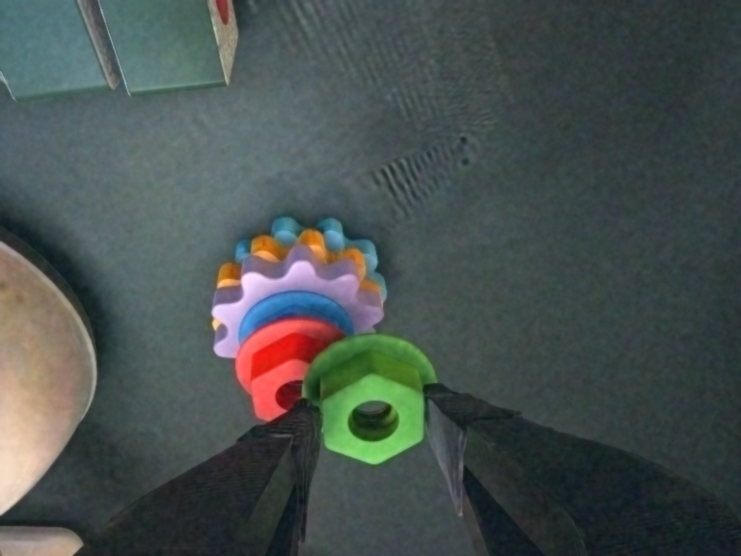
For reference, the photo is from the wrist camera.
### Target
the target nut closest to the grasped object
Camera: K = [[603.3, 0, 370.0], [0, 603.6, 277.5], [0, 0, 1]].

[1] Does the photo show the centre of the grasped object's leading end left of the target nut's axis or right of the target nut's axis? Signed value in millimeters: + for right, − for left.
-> 18.7

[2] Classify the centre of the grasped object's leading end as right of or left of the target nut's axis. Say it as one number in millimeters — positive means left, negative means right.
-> -18.7

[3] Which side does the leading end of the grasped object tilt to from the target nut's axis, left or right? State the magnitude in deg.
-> right, 1°

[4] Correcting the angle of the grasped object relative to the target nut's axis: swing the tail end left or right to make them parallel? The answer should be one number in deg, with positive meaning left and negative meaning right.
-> -1

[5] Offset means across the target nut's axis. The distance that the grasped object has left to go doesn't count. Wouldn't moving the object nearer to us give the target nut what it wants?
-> No

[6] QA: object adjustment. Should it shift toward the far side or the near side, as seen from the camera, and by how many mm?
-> Far side, 6.1 mm

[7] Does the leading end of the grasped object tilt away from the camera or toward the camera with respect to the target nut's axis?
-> away

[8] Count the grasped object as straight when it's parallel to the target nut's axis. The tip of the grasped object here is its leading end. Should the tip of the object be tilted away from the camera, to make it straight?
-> No

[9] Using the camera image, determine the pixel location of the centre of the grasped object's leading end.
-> (369, 388)

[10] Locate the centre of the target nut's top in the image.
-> (298, 397)

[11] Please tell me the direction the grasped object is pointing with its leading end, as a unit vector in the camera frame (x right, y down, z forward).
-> [-0.08, -0.44, 0.90]

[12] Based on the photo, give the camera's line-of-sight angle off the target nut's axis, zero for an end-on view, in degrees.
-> 48°

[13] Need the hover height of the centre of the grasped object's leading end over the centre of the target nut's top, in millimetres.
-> 4.7 mm

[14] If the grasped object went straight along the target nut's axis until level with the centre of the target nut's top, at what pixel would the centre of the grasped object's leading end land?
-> (367, 375)
